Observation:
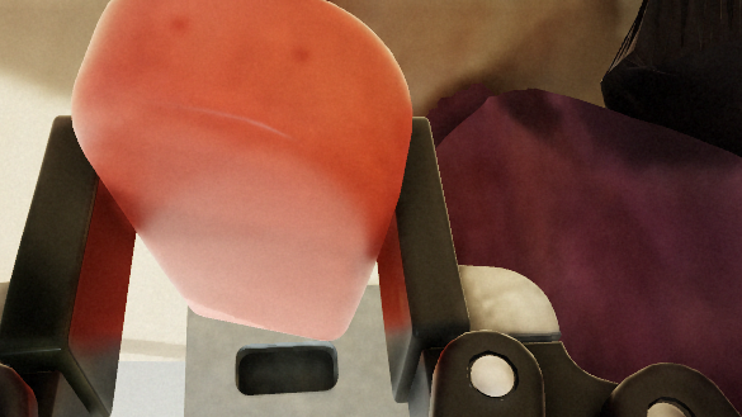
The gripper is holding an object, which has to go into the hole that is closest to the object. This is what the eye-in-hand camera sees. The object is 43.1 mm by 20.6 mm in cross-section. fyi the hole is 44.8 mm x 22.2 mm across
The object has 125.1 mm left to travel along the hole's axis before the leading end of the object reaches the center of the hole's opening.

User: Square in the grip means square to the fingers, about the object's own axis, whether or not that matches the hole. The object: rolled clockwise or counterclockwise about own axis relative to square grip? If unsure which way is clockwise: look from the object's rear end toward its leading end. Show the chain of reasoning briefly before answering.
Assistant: Across its leading end, its midline runs from (191, 273) to (352, 307)
Square in the fingers, that would run from (188, 294) to (354, 287)
So it's rolled about 14° clockwise
Final answer: clockwise

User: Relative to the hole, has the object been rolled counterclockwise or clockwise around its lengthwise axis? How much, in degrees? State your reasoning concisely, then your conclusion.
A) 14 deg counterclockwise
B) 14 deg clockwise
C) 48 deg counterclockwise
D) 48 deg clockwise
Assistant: Across its leading end, its midline runs from (191, 273) to (352, 307)
Matched to the hole, that would run from (188, 293) to (354, 288)
So it's rolled about 14° clockwise
Final answer: B

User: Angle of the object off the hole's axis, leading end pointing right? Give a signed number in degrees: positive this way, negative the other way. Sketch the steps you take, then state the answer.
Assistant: Leading end at (272, 290)
50 mm back along its center line: (266, 236)
If it were straight, that would be at (270, 226)
The difference has a component of 3.3 px left
At about 5.29 px/mm, that's 3.3 / 5.29 = 0.6 mm
Its rear end leans asin(0.6 / 50) = 1° that way, so its leading end points right
Final answer: 1

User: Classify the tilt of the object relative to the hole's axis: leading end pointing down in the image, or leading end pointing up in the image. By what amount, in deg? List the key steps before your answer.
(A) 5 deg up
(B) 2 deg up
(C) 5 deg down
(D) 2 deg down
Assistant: Leading end at (272, 290)
50 mm back along its center line: (266, 236)
If it were straight, that would be at (270, 226)
The difference has a component of 9.7 px down in the image
At about 4.9 px/mm, that's 9.7 / 4.9 = 2.0 mm
Its rear end leans asin(2.0 / 50) = 2° that way, so its leading end points up in the image
Final answer: B

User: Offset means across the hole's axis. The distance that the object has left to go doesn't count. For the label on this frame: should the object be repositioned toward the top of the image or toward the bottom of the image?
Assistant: Bottom

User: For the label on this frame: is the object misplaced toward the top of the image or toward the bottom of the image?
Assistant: Top

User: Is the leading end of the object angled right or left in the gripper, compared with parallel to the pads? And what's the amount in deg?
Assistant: 0 deg
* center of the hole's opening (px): (287, 367)
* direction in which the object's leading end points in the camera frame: [-0.15, 0.30, 0.94]
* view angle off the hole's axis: 8 deg
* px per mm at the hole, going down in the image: 2.3
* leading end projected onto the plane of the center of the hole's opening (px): (275, 361)
